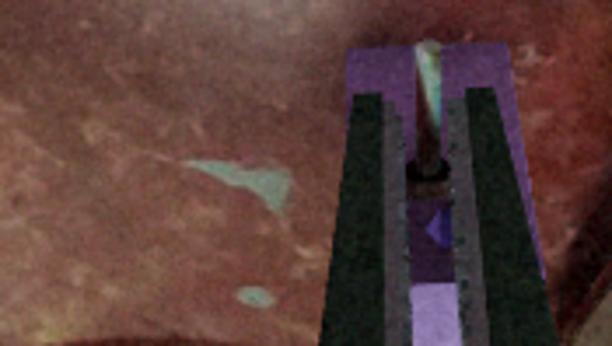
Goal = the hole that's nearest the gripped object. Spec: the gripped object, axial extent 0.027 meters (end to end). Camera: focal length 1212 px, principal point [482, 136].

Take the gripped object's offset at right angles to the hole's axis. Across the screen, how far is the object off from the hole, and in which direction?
4 mm to the left
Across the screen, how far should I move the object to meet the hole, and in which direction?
4 mm to the right
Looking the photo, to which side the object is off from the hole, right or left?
Left
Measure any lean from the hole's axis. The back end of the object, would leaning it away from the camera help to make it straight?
No
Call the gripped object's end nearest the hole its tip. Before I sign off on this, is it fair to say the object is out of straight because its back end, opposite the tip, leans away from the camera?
Yes
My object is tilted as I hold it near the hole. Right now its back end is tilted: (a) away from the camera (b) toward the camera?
a
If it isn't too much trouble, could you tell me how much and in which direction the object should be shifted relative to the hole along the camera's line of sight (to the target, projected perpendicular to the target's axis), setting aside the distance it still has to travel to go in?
6 mm away from the camera
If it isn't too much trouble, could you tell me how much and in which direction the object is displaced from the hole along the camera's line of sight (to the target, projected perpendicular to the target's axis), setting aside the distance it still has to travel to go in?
6 mm toward the camera
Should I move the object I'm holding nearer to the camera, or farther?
I should move it farther.
